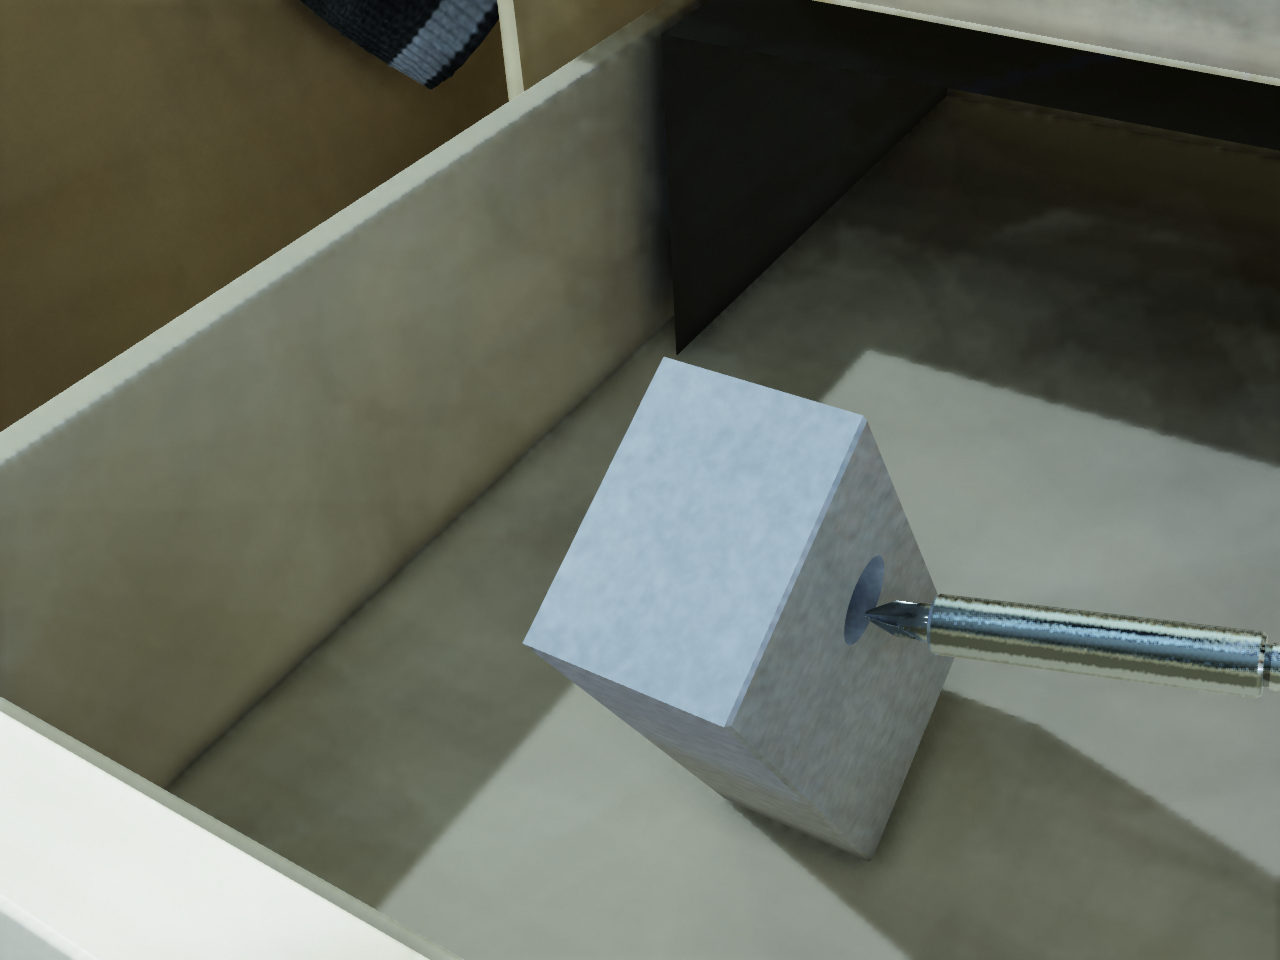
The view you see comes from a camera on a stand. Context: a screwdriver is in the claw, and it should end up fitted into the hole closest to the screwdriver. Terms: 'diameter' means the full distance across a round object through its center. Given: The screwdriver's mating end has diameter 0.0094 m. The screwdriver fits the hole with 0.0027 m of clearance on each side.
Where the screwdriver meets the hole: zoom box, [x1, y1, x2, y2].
[780, 460, 1090, 770]
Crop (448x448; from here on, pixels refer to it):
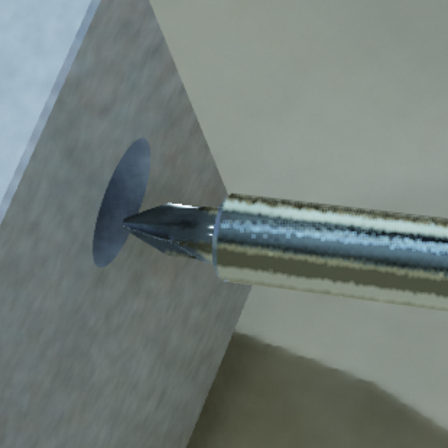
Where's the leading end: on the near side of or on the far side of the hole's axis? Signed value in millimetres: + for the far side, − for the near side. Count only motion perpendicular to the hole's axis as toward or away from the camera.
2
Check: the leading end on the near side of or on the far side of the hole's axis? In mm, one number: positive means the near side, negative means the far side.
-2
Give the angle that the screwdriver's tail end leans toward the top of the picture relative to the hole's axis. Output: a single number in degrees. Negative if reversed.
12
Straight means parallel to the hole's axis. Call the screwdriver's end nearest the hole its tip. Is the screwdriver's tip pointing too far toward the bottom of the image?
Yes
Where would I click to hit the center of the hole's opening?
[122, 203]
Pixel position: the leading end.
[123, 223]
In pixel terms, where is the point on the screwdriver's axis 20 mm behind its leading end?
[307, 247]
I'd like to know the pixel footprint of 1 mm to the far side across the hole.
2.6
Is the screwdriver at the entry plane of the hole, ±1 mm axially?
Yes
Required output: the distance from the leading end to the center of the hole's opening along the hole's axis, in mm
0
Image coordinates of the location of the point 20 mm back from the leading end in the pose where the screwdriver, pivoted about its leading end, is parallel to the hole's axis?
[299, 287]
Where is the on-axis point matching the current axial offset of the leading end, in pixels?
[124, 204]
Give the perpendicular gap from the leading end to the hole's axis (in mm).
3
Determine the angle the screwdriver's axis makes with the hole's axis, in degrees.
12
